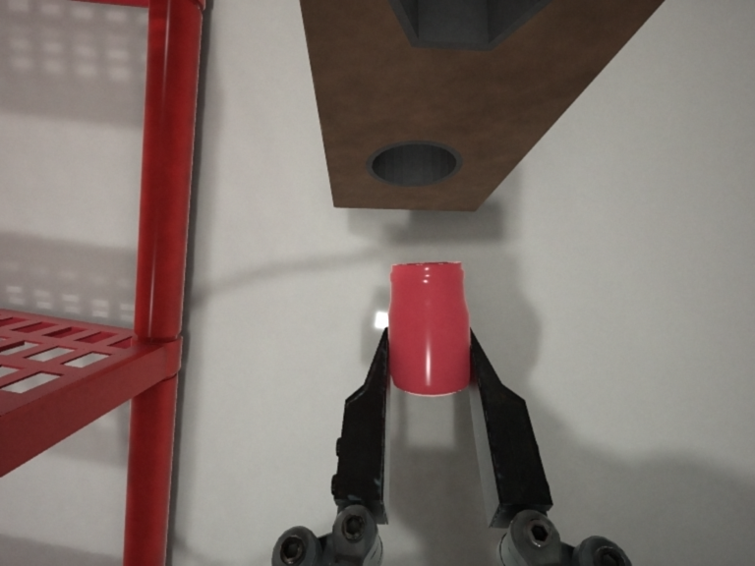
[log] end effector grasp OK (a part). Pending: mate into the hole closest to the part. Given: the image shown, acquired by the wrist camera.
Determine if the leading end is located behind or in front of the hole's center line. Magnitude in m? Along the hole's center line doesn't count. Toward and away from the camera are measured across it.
0.003 m behind
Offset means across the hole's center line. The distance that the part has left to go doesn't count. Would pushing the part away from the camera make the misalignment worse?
Yes
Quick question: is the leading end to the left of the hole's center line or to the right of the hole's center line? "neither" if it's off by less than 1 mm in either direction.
right
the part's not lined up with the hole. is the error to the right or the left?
to the right
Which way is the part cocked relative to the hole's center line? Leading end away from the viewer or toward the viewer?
toward
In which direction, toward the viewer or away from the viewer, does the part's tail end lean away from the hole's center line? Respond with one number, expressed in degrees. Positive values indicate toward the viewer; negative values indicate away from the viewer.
-14
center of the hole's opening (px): (413, 166)
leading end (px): (426, 263)
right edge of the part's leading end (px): (461, 261)
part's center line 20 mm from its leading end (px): (428, 322)
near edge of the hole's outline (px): (412, 144)
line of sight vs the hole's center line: 63°
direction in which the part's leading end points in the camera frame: [-0.05, -1.00, -0.08]
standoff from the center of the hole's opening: 0.034 m
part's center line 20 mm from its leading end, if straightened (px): (427, 323)
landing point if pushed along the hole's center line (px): (424, 170)
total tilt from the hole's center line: 14°
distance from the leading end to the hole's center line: 0.005 m
